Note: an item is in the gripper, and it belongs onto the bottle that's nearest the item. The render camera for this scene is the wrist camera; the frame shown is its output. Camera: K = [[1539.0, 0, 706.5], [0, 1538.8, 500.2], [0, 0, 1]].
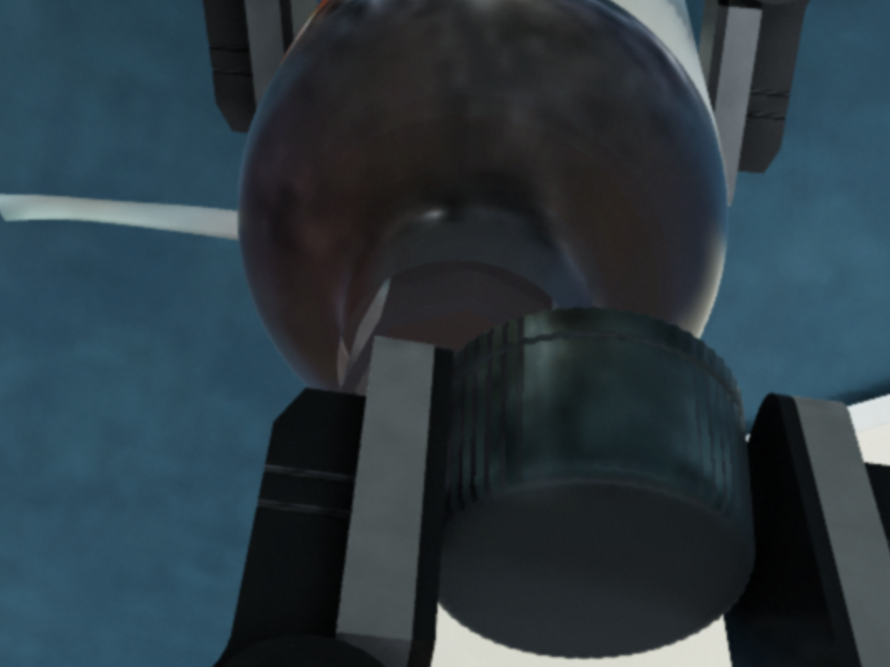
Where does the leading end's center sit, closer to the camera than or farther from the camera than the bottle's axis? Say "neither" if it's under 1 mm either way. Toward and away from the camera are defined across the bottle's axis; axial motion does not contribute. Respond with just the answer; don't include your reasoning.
closer
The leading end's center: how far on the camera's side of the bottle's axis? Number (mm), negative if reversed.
8
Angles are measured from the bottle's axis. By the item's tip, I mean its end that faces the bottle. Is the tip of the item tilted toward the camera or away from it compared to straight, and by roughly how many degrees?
Toward the camera, 21°
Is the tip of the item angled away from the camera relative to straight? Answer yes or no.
no
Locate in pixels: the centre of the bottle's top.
[457, 403]
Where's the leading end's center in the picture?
[587, 415]
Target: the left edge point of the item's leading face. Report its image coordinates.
[428, 406]
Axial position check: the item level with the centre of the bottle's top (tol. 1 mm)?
no
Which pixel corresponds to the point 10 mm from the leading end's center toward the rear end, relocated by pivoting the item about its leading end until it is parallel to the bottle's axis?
[586, 468]
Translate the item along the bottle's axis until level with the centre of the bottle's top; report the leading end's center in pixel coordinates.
[588, 345]
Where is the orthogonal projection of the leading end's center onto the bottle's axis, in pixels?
[444, 477]
